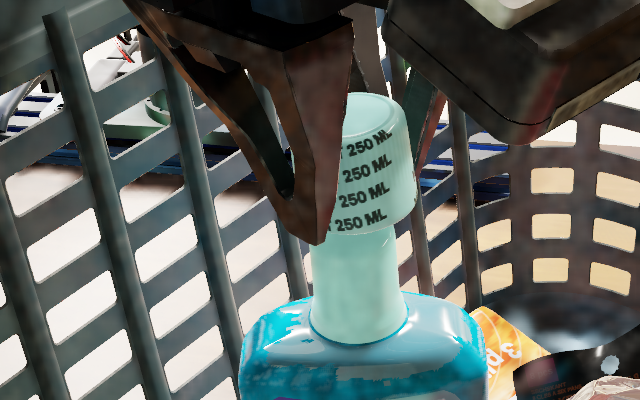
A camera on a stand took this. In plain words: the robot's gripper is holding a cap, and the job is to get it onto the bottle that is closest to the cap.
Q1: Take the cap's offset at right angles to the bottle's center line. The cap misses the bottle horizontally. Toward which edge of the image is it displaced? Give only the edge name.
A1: right
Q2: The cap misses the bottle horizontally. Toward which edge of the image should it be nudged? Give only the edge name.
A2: left
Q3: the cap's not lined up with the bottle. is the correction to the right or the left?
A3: to the left
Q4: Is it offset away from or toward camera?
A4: Away
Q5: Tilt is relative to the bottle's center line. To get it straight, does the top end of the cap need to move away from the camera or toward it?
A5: Toward
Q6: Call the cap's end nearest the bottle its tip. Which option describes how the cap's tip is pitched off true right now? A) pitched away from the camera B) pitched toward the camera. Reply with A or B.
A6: B
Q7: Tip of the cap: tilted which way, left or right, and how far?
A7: 3° to the right
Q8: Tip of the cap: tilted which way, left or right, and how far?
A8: 3° to the right
